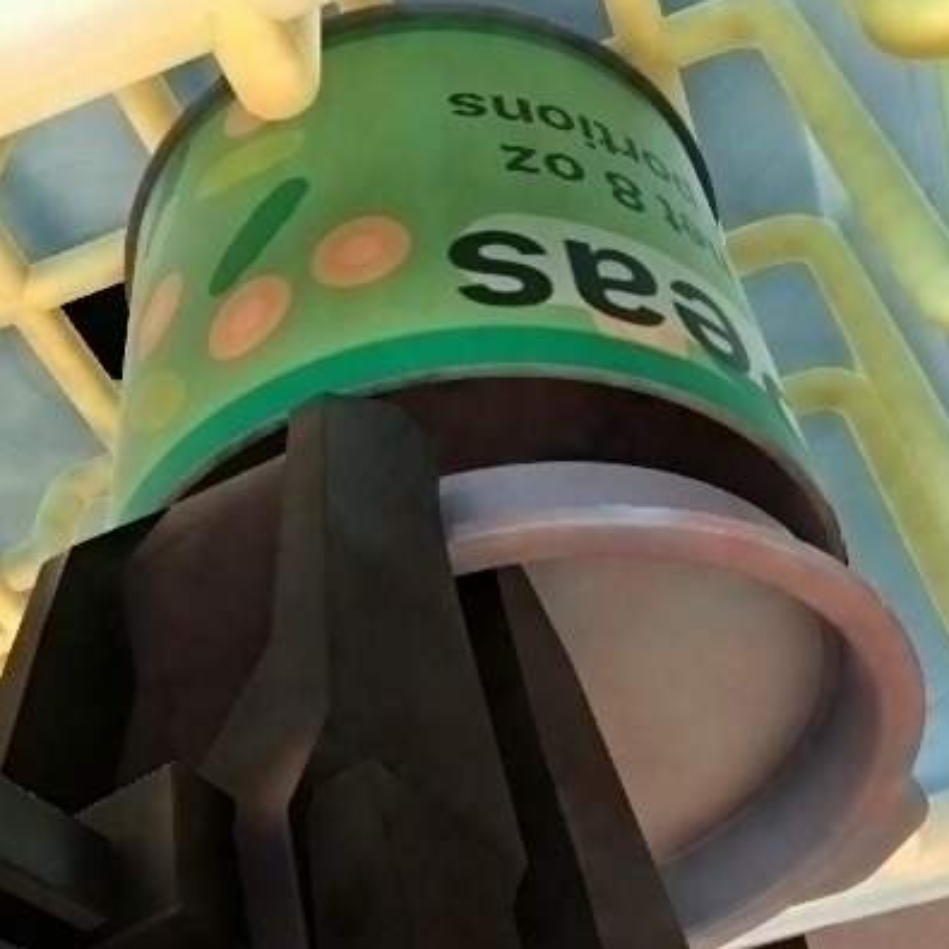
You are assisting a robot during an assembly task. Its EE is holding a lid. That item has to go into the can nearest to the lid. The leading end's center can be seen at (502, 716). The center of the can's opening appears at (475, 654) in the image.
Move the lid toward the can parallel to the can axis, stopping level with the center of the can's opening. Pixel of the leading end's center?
(496, 681)

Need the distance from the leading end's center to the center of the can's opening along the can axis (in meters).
0.0038

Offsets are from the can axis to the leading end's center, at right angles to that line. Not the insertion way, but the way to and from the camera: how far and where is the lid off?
4.0 mm too far from the camera
